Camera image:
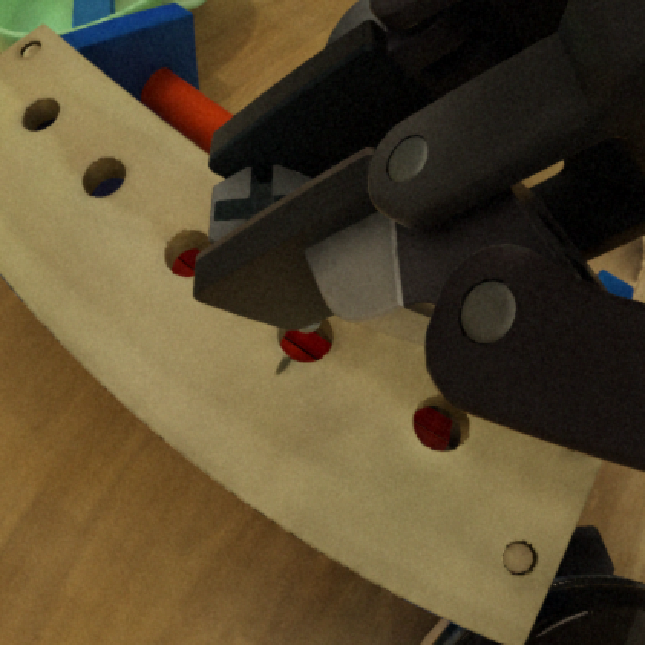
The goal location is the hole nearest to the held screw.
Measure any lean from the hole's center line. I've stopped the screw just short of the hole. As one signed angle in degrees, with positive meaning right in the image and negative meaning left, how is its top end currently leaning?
-9°
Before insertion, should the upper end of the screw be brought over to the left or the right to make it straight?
right
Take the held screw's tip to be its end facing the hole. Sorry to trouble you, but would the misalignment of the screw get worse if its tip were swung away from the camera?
Yes
